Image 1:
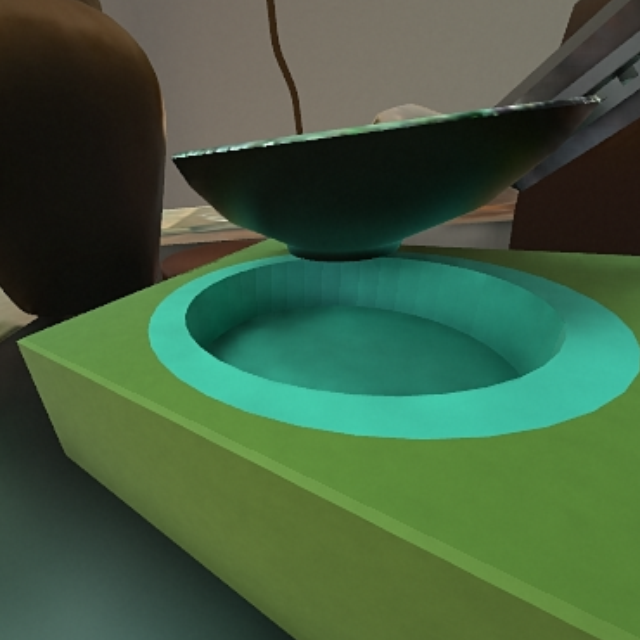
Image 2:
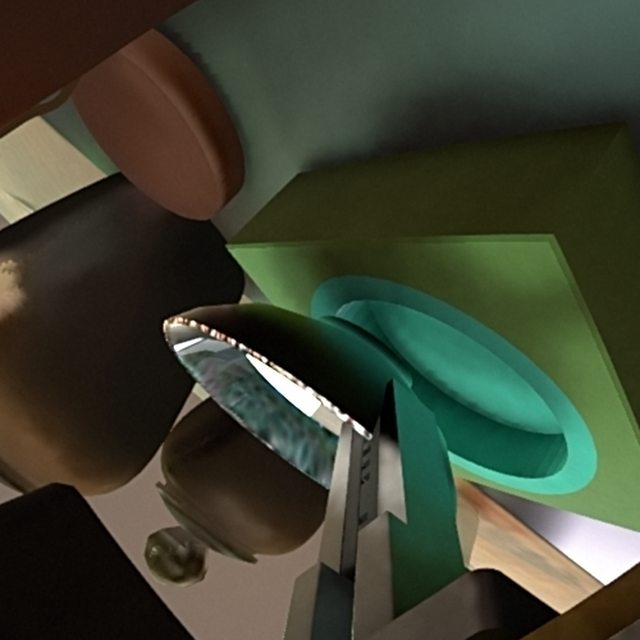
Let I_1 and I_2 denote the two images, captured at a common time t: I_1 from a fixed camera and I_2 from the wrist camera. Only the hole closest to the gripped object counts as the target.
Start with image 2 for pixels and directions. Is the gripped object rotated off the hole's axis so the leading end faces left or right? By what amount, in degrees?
left, 2°
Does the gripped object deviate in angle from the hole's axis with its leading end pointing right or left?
left
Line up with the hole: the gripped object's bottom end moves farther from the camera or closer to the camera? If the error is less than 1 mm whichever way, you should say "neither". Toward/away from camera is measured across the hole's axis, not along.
farther
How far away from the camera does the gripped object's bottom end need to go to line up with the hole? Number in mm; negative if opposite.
6.2
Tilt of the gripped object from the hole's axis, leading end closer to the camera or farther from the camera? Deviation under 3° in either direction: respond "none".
none
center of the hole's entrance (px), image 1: (345, 298)
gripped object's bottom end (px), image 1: (341, 246)
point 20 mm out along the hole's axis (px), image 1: (352, 202)
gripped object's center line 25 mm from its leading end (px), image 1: (347, 141)
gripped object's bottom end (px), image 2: (363, 354)
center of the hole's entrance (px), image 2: (444, 398)
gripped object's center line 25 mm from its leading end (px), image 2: (305, 432)
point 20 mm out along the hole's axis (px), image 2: (402, 458)
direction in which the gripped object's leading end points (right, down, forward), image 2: [0.54, -0.74, 0.40]
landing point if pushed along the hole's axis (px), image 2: (376, 337)
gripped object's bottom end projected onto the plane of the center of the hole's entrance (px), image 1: (340, 267)
